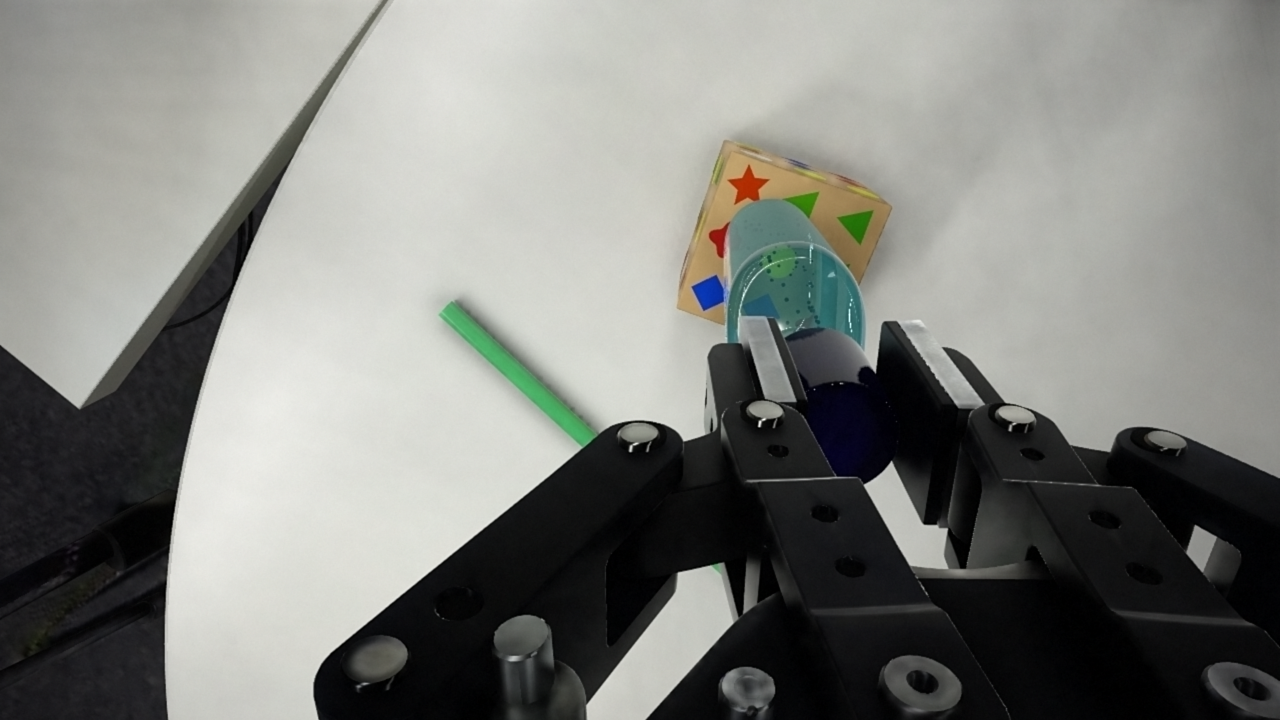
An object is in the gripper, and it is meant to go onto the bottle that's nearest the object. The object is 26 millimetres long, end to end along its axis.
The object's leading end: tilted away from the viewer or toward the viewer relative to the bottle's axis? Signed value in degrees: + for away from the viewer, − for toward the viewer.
-6.7
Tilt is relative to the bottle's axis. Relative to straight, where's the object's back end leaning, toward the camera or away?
It's leaning away from the camera.
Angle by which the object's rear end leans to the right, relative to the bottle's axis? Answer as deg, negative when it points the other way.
+0.6
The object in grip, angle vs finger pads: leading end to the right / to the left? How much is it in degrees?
right, 1.9 degrees
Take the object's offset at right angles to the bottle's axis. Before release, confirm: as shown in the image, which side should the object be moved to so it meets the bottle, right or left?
Left
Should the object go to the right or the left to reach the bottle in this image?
The left
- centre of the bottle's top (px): (800, 364)
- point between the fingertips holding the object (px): (819, 371)
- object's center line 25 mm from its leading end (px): (835, 436)
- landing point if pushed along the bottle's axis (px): (809, 362)
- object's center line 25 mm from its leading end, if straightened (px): (829, 422)
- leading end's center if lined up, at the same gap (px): (804, 378)
